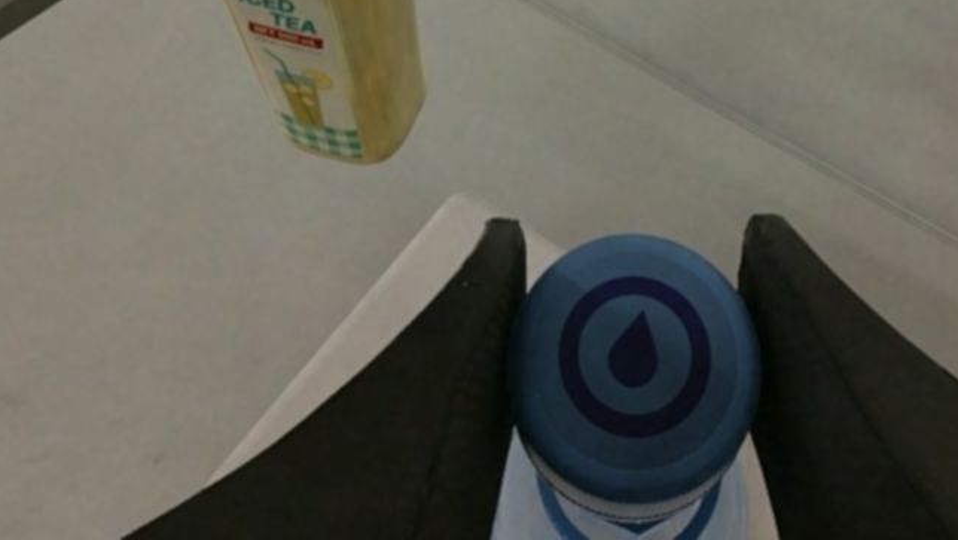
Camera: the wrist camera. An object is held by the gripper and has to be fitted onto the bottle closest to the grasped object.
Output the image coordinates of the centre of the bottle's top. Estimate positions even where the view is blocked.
(633, 441)
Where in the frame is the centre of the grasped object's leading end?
(630, 381)
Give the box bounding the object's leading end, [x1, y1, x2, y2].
[511, 264, 749, 521]
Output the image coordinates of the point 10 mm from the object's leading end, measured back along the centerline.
(633, 359)
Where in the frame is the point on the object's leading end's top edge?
(629, 264)
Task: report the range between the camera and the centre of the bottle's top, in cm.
14.6 cm
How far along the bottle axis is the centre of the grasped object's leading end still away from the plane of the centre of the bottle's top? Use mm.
Unclear from nearly end-on: probably 20 to 36 mm. A look from the side would settle it.
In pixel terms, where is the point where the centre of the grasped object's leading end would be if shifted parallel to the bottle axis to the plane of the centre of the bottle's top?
(617, 435)
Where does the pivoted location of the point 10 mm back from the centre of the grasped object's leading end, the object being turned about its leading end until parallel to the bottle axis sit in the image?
(636, 358)
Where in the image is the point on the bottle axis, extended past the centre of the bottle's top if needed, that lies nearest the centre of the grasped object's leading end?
(651, 388)
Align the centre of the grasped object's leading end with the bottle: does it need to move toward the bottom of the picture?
Yes
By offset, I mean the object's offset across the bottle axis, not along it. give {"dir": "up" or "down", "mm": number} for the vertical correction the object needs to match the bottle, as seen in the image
{"dir": "down", "mm": 0.9}
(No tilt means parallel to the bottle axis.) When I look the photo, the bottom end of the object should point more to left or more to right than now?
left
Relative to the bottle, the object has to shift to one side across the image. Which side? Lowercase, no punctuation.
right
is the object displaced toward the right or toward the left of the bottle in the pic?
toward the left
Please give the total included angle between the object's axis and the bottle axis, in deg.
2
